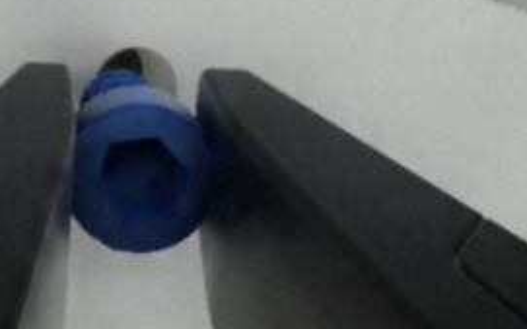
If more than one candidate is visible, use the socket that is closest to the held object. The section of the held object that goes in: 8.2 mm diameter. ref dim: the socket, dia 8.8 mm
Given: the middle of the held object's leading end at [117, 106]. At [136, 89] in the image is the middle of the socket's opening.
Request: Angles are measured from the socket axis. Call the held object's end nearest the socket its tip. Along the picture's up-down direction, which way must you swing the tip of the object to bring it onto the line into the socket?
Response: Downward
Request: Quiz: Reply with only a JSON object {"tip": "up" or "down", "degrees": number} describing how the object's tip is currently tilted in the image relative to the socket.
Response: {"tip": "up", "degrees": 3}
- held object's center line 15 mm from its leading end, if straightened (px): [156, 132]
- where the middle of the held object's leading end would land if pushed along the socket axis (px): [113, 103]
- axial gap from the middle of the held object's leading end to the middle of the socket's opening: 0.002 m
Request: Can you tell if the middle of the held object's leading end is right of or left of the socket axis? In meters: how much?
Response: 0.002 m left
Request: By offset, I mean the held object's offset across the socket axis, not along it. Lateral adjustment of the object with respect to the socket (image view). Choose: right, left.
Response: Right
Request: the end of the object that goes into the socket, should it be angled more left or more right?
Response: left
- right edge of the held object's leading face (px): [157, 106]
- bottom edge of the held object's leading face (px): [117, 145]
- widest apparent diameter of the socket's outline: 84 px
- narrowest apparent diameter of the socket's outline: 80 px
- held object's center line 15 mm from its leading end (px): [130, 141]
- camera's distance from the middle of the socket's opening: 13.4 cm
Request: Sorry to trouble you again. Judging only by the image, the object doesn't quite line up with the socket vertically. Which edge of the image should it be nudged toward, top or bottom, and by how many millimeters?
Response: Top, 1 mm
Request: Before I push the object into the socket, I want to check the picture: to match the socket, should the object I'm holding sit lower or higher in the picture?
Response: higher
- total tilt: 10°
